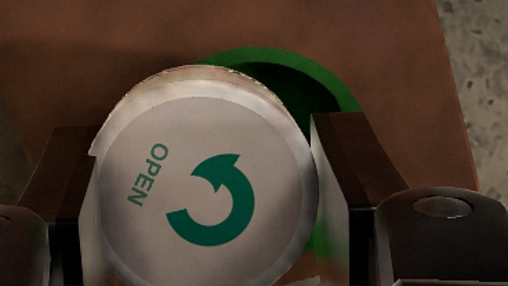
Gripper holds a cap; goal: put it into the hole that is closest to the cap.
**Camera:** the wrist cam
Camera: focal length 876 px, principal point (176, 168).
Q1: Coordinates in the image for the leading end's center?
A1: (200, 165)

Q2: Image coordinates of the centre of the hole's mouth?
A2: (254, 159)

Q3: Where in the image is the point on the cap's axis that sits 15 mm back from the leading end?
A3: (198, 184)

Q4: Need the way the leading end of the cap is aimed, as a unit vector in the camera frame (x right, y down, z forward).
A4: [0.04, -0.17, 0.98]

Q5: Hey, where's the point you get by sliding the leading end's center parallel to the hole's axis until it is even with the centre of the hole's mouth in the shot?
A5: (200, 148)

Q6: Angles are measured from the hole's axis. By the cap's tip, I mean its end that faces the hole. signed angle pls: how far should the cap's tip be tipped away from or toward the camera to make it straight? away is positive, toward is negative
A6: -7°

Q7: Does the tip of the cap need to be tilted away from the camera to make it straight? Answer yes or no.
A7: no

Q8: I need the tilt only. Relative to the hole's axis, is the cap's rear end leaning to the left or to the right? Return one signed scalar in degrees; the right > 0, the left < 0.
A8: 0

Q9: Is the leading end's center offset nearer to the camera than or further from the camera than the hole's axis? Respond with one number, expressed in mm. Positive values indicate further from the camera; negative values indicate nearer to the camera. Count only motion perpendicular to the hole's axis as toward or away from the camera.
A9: -2.4

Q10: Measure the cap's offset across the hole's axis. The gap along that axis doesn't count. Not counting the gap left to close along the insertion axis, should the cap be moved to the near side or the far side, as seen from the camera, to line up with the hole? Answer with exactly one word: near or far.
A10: far
